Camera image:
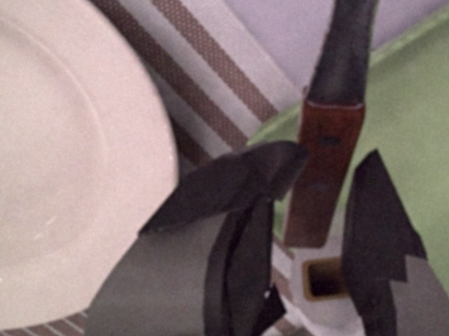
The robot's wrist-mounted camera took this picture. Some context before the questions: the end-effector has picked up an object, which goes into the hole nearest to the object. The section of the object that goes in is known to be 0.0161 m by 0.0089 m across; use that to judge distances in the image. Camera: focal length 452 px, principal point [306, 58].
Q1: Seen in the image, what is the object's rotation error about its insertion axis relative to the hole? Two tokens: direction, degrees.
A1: clockwise 6
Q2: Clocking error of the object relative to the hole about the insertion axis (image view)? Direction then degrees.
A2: CW 6 deg
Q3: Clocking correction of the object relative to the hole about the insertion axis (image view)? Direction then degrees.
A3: CCW 6 deg
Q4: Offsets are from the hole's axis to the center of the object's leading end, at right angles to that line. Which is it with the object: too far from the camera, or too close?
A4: Too far from the camera, 8.1 mm.
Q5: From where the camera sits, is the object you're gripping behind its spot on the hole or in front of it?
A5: Behind
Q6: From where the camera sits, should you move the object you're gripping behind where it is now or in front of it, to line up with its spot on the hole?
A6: In front
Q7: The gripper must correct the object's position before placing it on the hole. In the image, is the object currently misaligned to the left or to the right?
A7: To the left
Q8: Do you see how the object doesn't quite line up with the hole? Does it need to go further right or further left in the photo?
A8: It needs to go further right.
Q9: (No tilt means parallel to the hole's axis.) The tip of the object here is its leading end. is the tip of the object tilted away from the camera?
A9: yes
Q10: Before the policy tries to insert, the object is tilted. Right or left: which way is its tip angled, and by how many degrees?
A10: Left, 7 degrees
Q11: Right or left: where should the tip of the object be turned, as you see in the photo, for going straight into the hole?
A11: right
